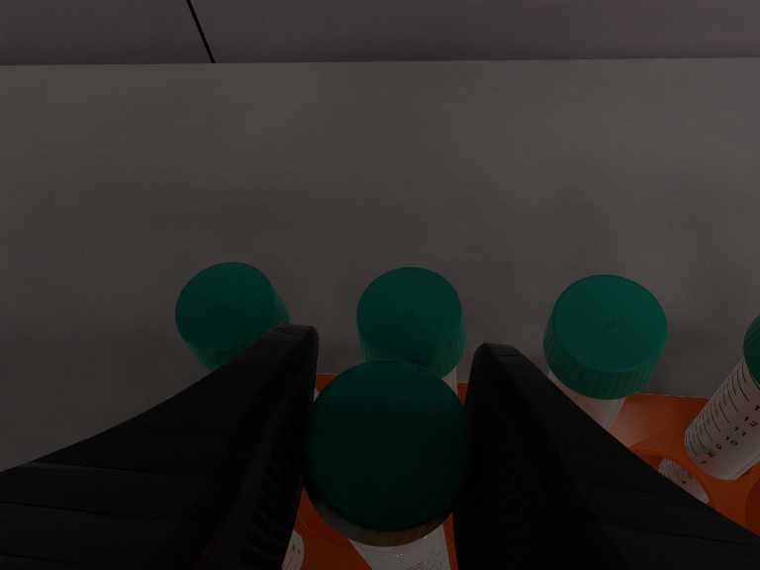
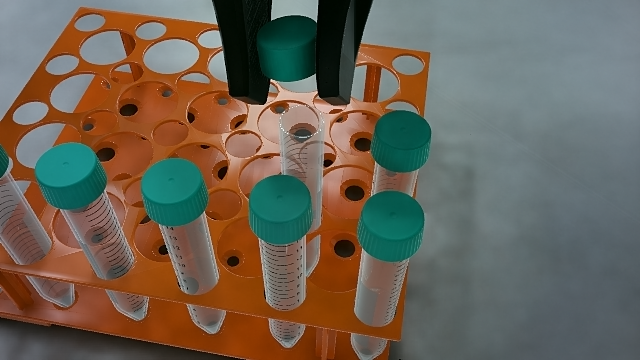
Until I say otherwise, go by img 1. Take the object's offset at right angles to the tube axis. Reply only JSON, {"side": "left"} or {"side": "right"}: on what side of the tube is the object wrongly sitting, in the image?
{"side": "right"}

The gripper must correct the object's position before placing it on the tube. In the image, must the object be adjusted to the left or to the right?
To the left

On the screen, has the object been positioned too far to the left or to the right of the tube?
It has been positioned too far to the right.

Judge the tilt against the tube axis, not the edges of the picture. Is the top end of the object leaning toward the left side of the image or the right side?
Right side

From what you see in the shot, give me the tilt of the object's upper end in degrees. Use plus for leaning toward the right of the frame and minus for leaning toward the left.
9°

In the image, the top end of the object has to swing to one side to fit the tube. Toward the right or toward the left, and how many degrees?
Toward the left, 9°

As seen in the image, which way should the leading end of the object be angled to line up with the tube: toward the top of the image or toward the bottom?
bottom

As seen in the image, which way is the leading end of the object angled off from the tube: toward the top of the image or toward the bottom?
top
